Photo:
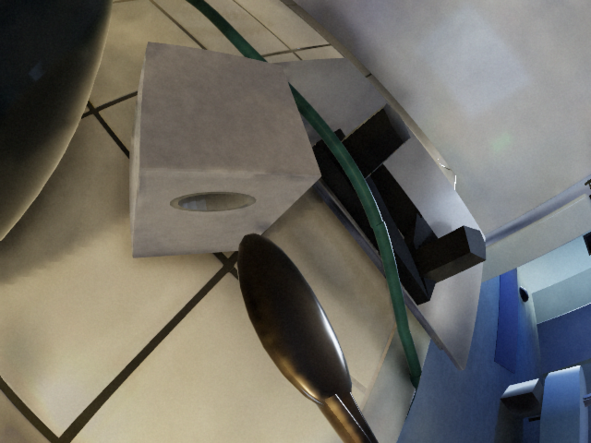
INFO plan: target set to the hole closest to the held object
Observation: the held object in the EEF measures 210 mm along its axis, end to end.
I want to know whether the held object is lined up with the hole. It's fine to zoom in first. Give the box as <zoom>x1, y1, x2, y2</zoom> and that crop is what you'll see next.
<zoom>80, 113, 410, 443</zoom>
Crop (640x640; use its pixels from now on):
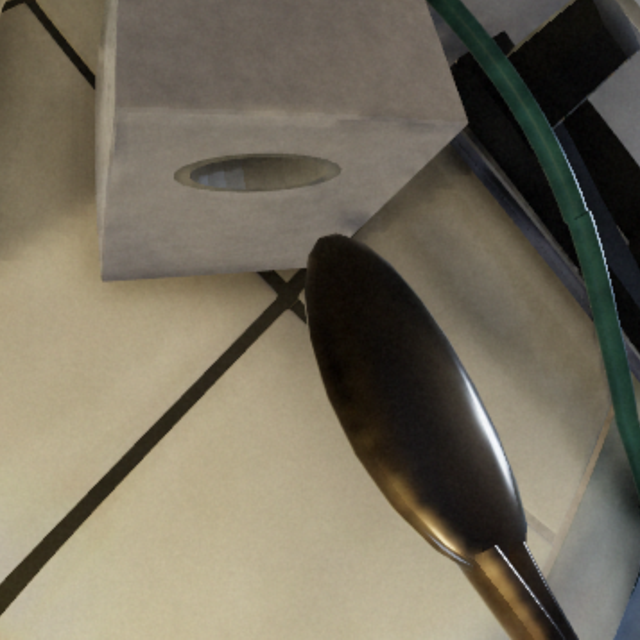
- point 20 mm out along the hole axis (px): [283, 294]
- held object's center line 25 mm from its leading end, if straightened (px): [366, 381]
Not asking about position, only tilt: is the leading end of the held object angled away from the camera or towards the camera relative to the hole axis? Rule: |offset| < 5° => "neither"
away
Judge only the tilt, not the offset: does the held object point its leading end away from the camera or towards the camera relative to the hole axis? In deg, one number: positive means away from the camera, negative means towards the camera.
16
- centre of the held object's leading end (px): [331, 234]
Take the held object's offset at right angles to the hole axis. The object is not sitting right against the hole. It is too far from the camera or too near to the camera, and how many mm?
Too far from the camera, by 8.3 mm.
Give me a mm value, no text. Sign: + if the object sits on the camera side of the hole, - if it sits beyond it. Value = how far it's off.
-8.3
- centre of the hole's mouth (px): [260, 173]
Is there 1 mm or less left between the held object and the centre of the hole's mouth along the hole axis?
no
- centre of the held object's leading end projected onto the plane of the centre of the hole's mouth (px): [320, 184]
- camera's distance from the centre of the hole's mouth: 9.4 cm
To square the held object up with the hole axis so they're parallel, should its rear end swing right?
no
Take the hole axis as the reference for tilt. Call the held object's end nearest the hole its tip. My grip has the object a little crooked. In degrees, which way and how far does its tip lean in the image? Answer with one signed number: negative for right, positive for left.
8°
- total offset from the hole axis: 12.6 mm
